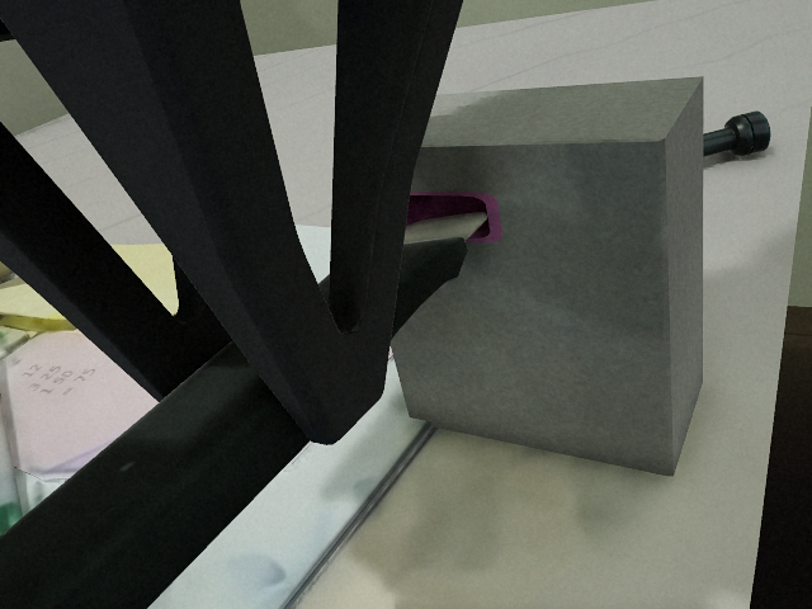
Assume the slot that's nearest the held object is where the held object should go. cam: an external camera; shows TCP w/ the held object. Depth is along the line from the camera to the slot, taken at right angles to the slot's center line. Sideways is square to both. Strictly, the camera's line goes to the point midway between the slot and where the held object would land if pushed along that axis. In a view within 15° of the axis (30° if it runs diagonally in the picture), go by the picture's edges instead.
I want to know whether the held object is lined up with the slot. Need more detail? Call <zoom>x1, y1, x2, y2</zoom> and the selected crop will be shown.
<zoom>140, 119, 630, 609</zoom>
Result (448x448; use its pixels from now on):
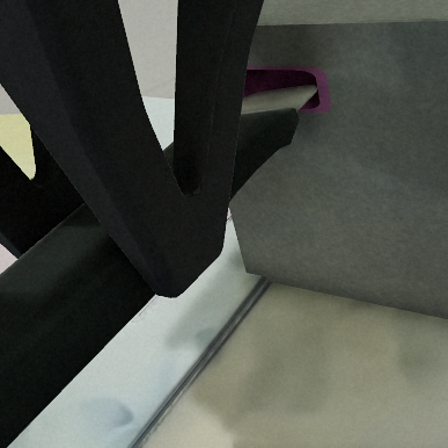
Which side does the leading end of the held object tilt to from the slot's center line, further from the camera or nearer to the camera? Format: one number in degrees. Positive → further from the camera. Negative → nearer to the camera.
1
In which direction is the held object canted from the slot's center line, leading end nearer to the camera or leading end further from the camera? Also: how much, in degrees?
further, 1 degree
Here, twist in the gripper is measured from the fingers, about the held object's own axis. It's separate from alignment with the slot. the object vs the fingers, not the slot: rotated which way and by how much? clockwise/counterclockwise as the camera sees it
counterclockwise, 6°
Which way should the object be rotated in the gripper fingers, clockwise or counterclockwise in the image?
Clockwise
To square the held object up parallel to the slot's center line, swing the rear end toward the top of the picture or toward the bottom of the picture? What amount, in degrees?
down, 1 degree
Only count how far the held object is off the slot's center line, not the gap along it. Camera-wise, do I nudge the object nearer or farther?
farther
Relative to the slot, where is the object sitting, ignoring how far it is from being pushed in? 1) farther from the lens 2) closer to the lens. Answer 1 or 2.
2
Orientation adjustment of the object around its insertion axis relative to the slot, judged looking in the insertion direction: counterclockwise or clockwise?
clockwise
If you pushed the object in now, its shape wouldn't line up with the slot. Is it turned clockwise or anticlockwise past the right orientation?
It's turned anticlockwise past it.
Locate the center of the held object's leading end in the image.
(283, 89)
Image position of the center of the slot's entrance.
(266, 88)
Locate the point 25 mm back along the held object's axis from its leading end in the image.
(230, 139)
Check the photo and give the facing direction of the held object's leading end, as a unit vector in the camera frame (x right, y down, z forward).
[0.49, -0.50, 0.71]
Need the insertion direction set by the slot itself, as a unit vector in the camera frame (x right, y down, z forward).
[0.48, -0.53, 0.70]
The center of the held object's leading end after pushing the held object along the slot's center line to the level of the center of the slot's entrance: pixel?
(288, 84)
